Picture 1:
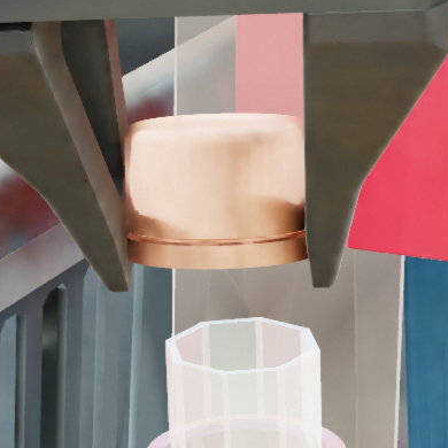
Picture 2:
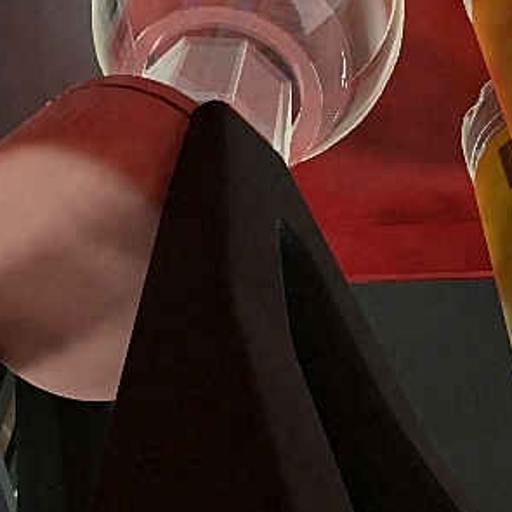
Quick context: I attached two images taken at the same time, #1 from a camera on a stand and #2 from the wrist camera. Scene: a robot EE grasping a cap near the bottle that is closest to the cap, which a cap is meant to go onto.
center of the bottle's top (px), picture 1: [242, 345]
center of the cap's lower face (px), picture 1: [221, 254]
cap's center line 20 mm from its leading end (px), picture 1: [218, 125]
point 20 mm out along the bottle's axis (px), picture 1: [238, 222]
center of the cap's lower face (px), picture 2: [132, 191]
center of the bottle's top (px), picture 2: [199, 166]
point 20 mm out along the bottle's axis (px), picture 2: [172, 262]
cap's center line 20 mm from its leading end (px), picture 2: [64, 275]
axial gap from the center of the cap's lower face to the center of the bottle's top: 13 mm
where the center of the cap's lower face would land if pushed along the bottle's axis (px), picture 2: [153, 138]
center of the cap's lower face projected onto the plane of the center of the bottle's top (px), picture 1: [224, 329]
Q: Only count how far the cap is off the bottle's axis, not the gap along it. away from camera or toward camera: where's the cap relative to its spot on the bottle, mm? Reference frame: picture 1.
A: away from camera, 7 mm
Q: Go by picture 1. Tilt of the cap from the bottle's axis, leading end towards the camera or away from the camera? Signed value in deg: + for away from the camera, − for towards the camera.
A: -11
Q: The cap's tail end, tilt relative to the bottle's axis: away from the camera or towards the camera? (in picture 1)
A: away
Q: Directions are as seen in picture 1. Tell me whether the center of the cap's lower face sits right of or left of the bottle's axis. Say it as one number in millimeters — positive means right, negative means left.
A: -3
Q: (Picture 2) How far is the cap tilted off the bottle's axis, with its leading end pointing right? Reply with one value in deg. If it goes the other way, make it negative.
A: 9
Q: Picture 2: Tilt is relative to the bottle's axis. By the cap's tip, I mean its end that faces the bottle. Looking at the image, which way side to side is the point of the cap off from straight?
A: Right
